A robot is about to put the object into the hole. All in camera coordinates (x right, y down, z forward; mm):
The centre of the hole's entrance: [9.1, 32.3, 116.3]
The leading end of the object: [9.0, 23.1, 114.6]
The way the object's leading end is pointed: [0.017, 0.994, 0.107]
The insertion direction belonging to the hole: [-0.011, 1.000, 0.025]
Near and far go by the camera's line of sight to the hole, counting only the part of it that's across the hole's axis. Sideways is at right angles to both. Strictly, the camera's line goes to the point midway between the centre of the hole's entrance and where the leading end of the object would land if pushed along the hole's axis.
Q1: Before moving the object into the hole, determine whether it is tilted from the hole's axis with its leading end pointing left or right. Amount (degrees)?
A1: 1 degree right
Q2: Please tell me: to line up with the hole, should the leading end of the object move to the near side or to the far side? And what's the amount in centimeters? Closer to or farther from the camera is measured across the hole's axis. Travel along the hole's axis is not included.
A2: 0.2 cm to the far side
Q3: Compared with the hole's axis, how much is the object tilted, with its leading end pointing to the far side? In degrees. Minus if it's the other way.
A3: 5
